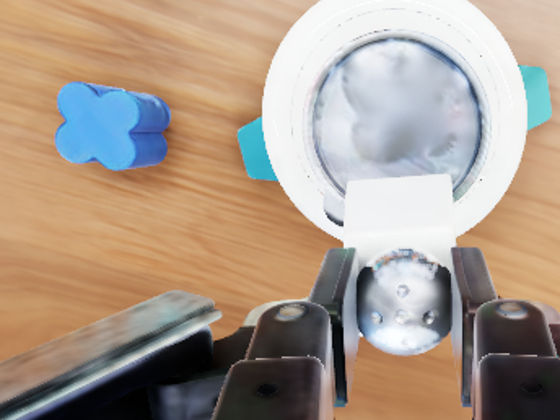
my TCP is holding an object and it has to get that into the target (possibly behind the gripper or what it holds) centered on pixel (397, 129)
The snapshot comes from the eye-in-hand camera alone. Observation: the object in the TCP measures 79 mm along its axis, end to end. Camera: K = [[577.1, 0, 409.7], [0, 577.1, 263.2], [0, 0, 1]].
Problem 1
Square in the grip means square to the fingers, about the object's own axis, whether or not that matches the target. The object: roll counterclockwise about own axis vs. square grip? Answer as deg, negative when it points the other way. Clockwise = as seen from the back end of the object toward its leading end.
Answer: 3.8
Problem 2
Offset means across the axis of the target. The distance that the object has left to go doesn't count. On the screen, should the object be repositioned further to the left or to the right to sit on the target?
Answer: It should be repositioned further to the left.
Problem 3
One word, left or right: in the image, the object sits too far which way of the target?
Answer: right
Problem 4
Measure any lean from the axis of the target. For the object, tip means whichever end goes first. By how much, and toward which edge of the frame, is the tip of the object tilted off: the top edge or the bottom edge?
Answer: 6.7° toward the top edge
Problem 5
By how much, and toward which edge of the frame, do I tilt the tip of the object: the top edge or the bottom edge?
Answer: 6.7° toward the bottom edge
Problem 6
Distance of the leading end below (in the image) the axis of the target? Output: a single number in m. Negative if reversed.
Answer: 0.033
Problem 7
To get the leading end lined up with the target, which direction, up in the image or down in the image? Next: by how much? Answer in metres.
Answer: Up, 0.033 m
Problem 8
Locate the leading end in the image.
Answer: (402, 226)
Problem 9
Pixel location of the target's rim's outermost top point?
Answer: (397, 39)
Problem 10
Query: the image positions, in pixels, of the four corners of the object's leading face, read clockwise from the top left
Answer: (346, 180), (450, 172), (454, 269), (356, 276)
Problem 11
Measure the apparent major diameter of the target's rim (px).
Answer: 174 px
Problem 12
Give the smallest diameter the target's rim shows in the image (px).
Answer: 168 px
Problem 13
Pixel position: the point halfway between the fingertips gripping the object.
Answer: (404, 284)
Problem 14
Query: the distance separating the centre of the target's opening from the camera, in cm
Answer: 20.2 cm
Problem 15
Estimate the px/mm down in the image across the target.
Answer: 3.0
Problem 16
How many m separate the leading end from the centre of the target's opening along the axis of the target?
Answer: Can't tell exactly when looking along the axis: roughly 0.000 to 0.018 m. A side view would settle it.
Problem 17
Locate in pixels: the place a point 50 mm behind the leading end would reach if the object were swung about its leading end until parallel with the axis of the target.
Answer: (407, 256)
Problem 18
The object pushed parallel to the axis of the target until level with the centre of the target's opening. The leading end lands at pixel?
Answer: (401, 224)
